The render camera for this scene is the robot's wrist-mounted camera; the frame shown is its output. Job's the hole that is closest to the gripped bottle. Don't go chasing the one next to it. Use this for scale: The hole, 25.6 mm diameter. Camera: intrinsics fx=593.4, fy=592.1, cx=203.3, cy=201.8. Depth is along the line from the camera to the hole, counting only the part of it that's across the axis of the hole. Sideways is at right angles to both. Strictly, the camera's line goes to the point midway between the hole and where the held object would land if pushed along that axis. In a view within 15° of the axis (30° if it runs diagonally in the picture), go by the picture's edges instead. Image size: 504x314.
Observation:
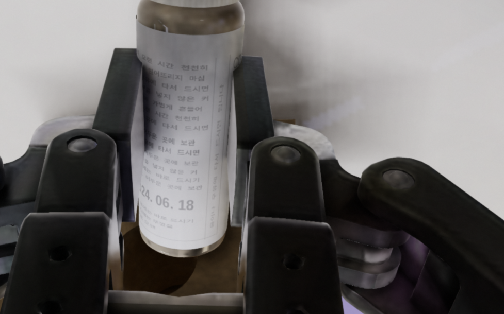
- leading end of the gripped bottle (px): [182, 233]
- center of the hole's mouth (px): [152, 258]
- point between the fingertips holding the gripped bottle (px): [187, 89]
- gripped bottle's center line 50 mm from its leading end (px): [189, 57]
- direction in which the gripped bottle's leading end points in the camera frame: [-0.05, 0.83, 0.55]
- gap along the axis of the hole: 5.4 mm
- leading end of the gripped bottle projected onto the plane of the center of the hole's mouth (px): [186, 244]
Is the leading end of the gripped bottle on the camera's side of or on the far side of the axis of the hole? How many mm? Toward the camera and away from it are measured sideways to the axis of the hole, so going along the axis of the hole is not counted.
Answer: far side, 0.2 mm
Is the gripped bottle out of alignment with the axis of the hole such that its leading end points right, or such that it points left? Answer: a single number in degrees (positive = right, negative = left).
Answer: -18
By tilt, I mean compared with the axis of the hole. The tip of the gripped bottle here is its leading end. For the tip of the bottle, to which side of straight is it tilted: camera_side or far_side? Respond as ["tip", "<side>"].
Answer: ["tip", "camera_side"]
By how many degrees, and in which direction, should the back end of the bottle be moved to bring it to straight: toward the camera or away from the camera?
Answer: 15°, toward the camera
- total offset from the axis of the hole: 10.2 mm
